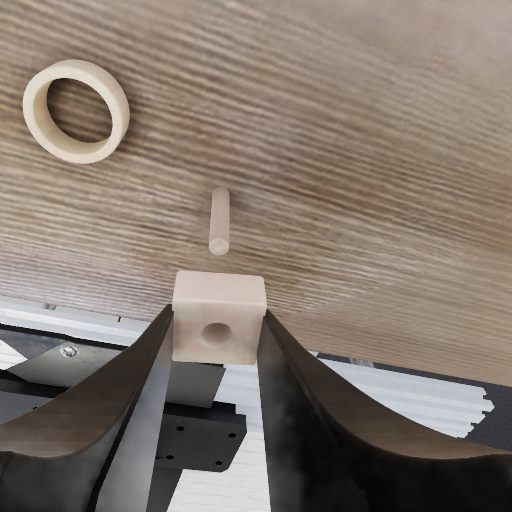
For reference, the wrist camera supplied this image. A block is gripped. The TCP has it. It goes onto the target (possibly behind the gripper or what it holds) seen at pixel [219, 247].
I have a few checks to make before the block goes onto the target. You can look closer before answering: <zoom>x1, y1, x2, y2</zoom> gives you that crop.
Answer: <zoom>130, 190, 270, 330</zoom>
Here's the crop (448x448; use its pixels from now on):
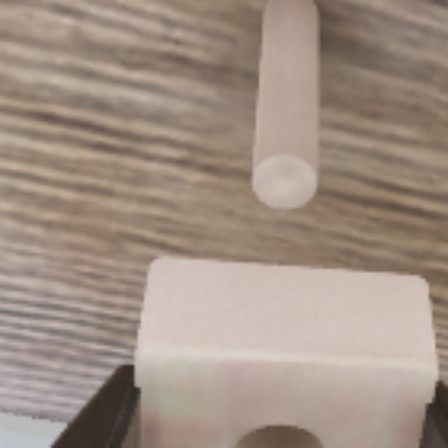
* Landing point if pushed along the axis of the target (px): (286, 207)
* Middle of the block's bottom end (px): (280, 366)
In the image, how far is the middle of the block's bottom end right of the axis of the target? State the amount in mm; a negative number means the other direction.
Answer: 0.4
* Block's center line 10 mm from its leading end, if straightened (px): (278, 428)
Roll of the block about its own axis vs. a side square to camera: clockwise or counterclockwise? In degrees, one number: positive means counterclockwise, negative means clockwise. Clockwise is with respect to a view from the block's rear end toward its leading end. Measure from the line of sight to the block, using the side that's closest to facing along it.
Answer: -4
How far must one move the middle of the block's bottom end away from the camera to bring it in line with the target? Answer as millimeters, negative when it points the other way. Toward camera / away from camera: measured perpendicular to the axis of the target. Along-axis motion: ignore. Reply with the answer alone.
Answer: -3.8
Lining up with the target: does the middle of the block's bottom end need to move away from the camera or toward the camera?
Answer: Toward
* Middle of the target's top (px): (284, 183)
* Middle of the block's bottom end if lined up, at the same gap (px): (278, 340)
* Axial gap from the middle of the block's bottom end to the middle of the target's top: 31.8 mm
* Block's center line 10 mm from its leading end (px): (279, 427)
